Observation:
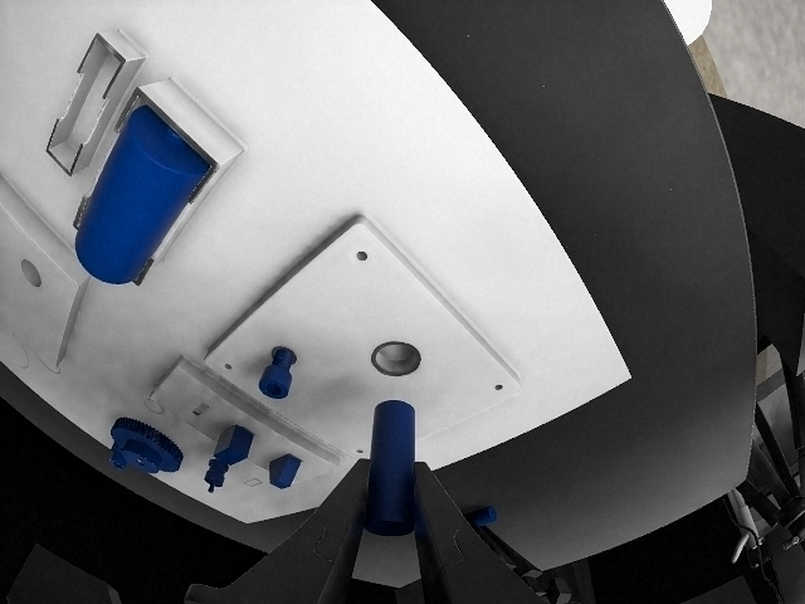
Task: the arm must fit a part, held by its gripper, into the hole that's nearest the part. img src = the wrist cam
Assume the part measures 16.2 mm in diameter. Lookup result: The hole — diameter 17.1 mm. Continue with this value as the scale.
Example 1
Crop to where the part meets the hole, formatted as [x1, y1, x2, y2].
[240, 220, 540, 520]
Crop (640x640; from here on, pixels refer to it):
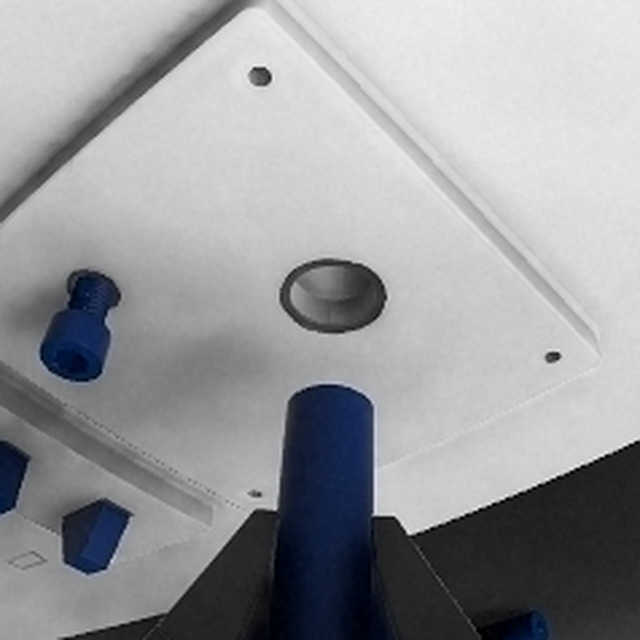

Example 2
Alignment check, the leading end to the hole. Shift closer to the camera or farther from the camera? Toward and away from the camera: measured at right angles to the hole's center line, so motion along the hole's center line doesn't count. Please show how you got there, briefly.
Leading end at (330, 408), hole at (333, 297)
Gap along the axis ≈ 21.7 mm
Pushed straight in, it lands at (333, 322)
Its miss has a component of 25.2 px farther from the camera
Scale that way ≈ 3.41 px/mm
Offset = 25.2 / 3.41 = 7.4 mm
Answer: closer

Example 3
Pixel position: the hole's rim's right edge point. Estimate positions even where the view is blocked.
(376, 299)

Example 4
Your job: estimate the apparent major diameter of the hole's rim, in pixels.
87

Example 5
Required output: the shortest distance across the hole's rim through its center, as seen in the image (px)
60

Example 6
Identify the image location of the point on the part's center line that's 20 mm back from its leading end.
(325, 501)

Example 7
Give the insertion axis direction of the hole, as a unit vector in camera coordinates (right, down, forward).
[0.02, -0.60, 0.80]

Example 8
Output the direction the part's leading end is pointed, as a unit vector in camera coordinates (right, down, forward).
[0.03, -0.61, 0.79]

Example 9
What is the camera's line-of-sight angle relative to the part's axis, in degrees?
54

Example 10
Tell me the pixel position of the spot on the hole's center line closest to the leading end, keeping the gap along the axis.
(329, 384)
